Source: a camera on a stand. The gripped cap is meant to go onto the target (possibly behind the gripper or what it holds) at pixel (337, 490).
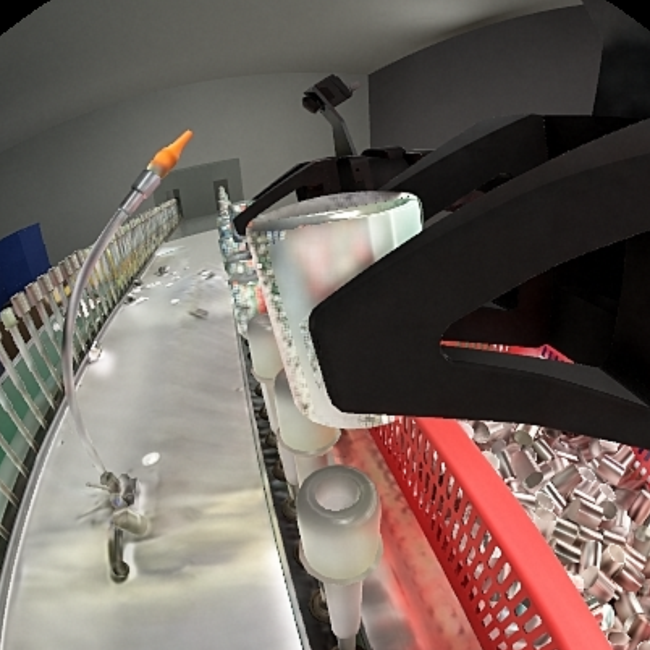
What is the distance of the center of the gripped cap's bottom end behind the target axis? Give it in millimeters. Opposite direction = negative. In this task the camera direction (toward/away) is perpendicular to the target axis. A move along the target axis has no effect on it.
3.2
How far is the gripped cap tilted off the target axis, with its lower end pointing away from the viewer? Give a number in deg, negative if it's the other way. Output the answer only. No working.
-1
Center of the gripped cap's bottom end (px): [361, 382]
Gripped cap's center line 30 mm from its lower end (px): [333, 216]
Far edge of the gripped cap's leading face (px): [359, 349]
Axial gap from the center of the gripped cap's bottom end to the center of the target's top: 27.4 mm
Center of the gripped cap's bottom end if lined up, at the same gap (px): [333, 393]
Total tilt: 8°
